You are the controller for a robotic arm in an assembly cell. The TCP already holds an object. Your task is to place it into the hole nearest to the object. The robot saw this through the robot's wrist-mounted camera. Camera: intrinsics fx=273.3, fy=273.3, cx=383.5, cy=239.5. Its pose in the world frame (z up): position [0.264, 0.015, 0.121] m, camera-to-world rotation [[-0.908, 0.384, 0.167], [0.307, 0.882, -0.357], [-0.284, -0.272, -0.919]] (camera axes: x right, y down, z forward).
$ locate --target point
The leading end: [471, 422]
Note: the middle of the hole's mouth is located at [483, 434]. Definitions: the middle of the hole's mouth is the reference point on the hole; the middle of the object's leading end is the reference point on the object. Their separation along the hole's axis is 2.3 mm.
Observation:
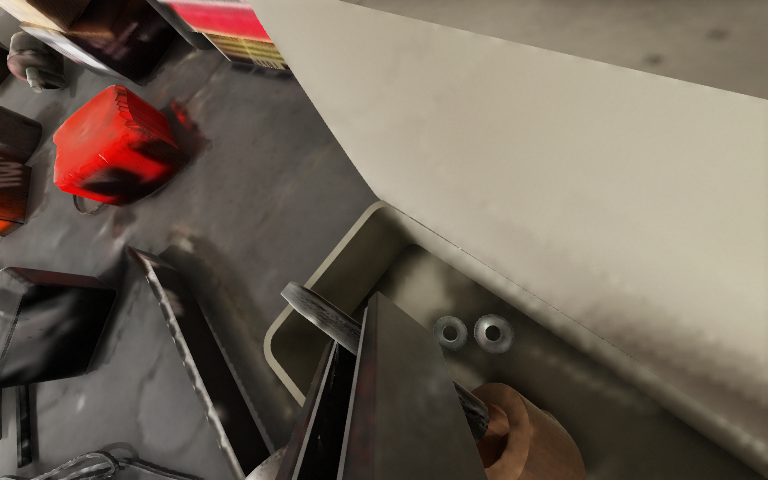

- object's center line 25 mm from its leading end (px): [406, 374]
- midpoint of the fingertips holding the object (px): [381, 343]
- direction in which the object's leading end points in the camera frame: [0.77, 0.62, 0.12]
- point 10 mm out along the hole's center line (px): [457, 414]
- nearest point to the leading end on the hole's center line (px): [477, 429]
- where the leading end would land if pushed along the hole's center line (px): [477, 427]
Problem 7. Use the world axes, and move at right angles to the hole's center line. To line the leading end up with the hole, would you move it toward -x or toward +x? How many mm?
1.3 mm -x
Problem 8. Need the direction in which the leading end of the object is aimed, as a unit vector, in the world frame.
[-0.44, 0.74, -0.50]
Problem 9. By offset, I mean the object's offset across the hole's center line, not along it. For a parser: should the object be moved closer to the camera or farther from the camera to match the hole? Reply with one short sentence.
It should be moved closer to the camera.
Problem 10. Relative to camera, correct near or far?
Near
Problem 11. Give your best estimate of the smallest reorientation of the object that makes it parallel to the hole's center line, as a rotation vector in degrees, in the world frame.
[0, 0, 0]
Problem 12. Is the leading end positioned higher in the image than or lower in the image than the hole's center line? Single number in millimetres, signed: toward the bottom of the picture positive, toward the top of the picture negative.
-0.5
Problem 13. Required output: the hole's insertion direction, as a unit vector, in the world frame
[-0.44, 0.74, -0.50]
